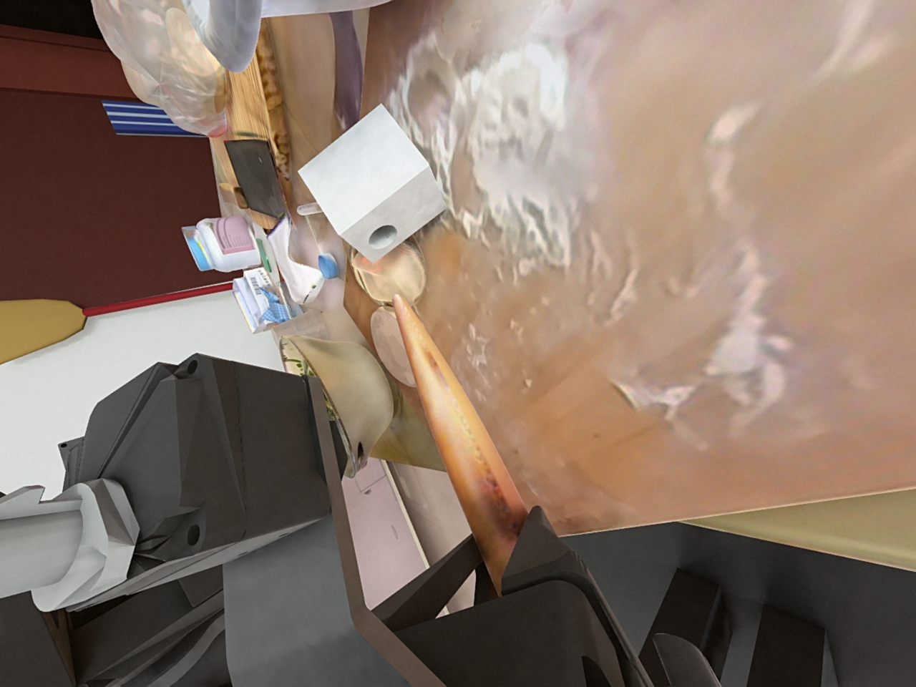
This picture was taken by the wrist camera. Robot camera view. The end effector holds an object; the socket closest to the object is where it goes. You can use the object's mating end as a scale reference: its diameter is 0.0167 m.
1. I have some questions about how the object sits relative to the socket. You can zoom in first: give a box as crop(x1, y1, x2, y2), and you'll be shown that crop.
crop(280, 180, 480, 380)
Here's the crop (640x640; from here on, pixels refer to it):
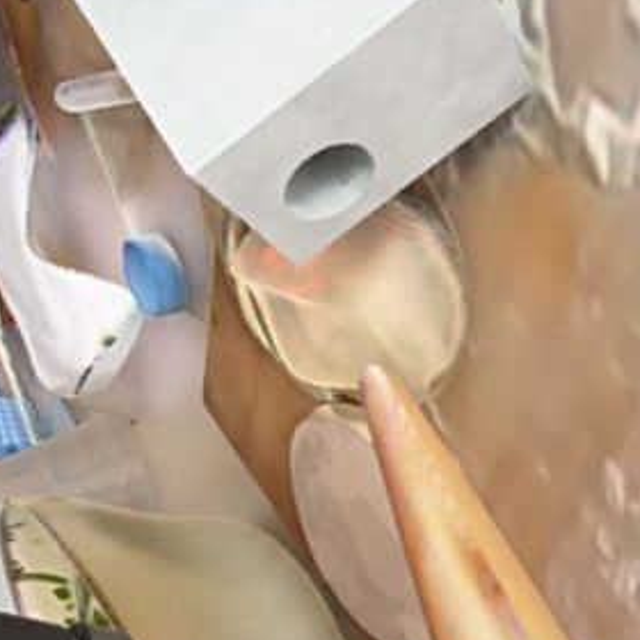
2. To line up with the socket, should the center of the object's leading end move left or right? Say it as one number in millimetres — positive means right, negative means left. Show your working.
Leading end at (371,369), socket at (330,182)
Gap along the axis ≈ 34.4 mm
Pushed straight in, it lands at (269,215)
Its miss has a component of 67.8 px left
Scale that way ≈ 5.8 px/mm
Offset = 67.8 / 5.8 = 11.7 mm
Answer: 11.7
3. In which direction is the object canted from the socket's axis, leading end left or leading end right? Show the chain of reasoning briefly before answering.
Leading end at (371,369)
30 mm back along its center line: (445,531)
If it were straight, that would be at (468,517)
The difference has a component of 26.7 px left
At about 6.38 px/mm, that's 26.7 / 6.38 = 4.2 mm
Its back end leans asin(4.2 / 30) = 8° that way, so its leading end points right
Answer: Right
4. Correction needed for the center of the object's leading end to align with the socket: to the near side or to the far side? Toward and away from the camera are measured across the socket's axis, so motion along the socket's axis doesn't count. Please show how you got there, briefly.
Leading end at (371,369), socket at (330,182)
Gap along the axis ≈ 34.4 mm
Pushed straight in, it lands at (269,215)
Its miss has a component of 5.7 px to the near side
Scale that way ≈ 3.66 px/mm
Offset = 5.7 / 3.66 = 1.6 mm
Answer: Far side
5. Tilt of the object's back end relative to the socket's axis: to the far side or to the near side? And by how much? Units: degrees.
1° to the far side
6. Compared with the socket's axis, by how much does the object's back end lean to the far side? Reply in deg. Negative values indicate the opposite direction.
1
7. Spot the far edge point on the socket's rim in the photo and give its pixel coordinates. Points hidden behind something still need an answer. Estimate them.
(345,208)
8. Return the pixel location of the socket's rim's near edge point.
(312,154)
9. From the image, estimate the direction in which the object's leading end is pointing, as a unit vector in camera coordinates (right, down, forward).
[-0.43, -0.88, 0.22]
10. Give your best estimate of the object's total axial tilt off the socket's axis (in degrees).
8
